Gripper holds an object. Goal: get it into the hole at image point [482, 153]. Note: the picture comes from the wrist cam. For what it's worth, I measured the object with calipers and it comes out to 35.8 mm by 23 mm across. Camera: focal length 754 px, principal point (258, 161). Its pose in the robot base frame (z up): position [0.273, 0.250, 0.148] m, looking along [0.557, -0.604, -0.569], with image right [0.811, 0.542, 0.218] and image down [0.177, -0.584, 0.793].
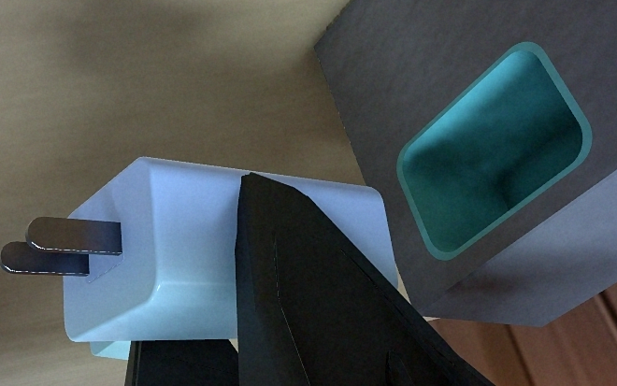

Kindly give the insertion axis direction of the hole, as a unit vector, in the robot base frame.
[1.00, 0.00, 0.00]

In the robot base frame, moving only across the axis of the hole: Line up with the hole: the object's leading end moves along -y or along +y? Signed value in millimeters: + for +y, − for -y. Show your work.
Move down in the image ≈ -28.7 mm, along [0.00, -0.67, 0.74]
Move farther from the camera ≈ -6.7 mm, along [0.00, -0.74, -0.67]
y: -28.7 × -0.67 + -6.7 × -0.74 = 24.2 mm
Answer: 24.2

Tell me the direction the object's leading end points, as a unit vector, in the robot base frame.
[1.00, 0.03, -0.05]

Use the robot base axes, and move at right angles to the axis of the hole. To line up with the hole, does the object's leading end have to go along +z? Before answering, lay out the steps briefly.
Move down in the image ≈ -28.7 mm, along [0.00, -0.67, 0.74]
Move farther from the camera ≈ -6.7 mm, along [0.00, -0.74, -0.67]
z: -28.7 × 0.74 + -6.7 × -0.67 = -16.7 mm
Answer: No

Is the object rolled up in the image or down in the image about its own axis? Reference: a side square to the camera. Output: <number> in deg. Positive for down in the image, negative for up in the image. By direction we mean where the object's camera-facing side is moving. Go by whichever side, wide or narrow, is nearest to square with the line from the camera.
-17

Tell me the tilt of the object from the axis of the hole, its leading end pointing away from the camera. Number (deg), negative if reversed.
0

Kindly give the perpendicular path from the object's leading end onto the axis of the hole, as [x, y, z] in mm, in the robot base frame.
[0.0, 24.1, -16.9]

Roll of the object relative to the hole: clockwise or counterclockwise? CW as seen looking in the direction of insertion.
Clockwise

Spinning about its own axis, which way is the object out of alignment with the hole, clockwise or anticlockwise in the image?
It's out clockwise.

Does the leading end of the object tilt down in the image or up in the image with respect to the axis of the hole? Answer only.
Up

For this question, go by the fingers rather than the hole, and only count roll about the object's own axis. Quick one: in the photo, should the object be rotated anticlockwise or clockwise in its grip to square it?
It should be rotated anticlockwise in its grip.

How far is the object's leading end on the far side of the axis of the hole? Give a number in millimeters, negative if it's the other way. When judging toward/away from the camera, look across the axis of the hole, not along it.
6.7
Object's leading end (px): (328, 265)
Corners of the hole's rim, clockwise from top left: (396, 158), (526, 39), (593, 147), (439, 262)
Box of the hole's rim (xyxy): [396, 39, 593, 262]
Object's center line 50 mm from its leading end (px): (89, 253)
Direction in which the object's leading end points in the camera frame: [0.82, 0.12, 0.56]
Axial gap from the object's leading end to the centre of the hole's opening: 29.8 mm
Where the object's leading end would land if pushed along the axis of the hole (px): (432, 279)
